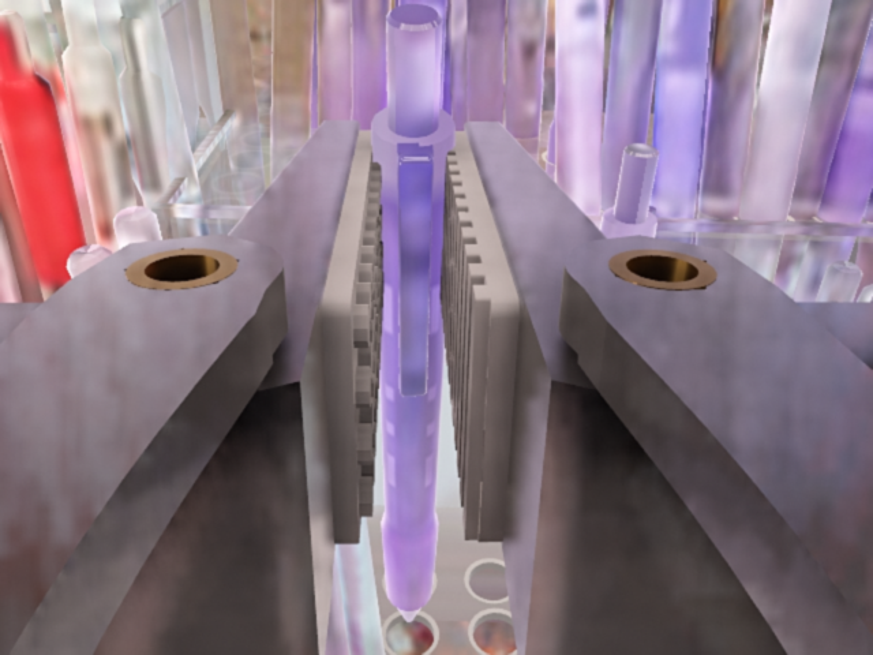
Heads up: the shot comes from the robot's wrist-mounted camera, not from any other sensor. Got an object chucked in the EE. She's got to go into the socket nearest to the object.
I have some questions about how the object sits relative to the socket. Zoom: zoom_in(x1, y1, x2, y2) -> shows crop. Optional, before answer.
zoom_in(340, 465, 530, 655)
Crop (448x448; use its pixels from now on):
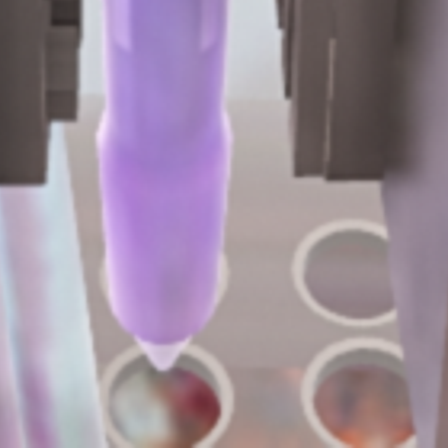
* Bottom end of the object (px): [162, 365]
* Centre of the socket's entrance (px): [164, 398]
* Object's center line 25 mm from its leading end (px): [164, 245]
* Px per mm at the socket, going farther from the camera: 8.9
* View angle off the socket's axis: 34°
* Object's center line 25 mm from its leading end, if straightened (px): [164, 199]

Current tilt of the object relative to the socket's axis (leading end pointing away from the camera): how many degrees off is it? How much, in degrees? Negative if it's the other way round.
11

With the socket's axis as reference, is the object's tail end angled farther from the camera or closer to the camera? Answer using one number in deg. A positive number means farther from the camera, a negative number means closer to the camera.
-11

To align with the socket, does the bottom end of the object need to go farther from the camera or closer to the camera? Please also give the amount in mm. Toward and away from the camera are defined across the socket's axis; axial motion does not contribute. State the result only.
3 mm closer

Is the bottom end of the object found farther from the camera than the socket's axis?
Yes
